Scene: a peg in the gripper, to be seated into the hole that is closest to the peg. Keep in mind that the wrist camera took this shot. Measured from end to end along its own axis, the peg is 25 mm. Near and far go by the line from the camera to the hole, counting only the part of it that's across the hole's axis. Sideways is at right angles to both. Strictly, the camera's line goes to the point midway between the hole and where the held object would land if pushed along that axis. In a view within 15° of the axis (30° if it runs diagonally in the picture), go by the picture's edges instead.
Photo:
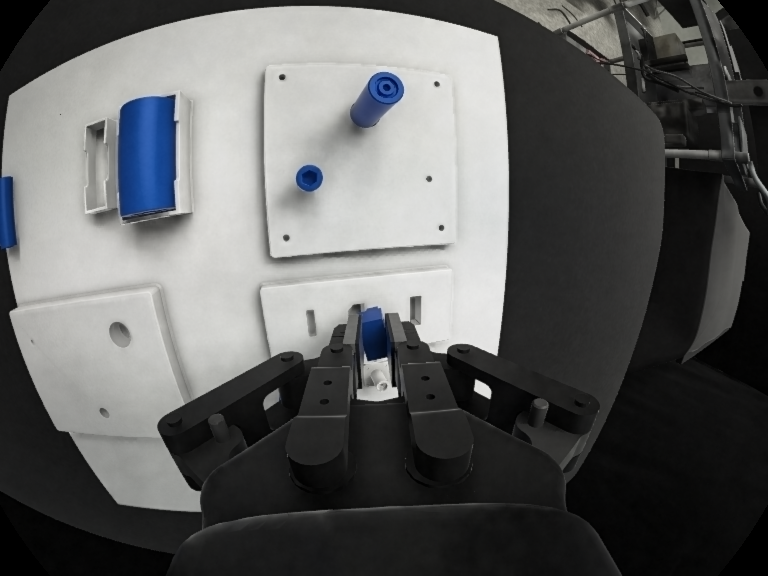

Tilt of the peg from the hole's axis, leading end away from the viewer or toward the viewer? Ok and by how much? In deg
7° away

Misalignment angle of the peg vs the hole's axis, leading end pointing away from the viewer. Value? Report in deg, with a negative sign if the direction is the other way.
7

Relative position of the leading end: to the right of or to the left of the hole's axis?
Right

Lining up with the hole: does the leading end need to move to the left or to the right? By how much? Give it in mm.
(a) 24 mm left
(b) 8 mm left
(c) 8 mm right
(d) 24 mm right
b
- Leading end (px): (373, 321)
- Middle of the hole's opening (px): (356, 319)
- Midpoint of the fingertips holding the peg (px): (374, 336)
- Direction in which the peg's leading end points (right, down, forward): [-0.05, -0.27, 0.96]
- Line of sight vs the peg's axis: 22°
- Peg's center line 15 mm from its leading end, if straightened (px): (381, 331)
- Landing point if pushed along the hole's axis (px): (369, 314)
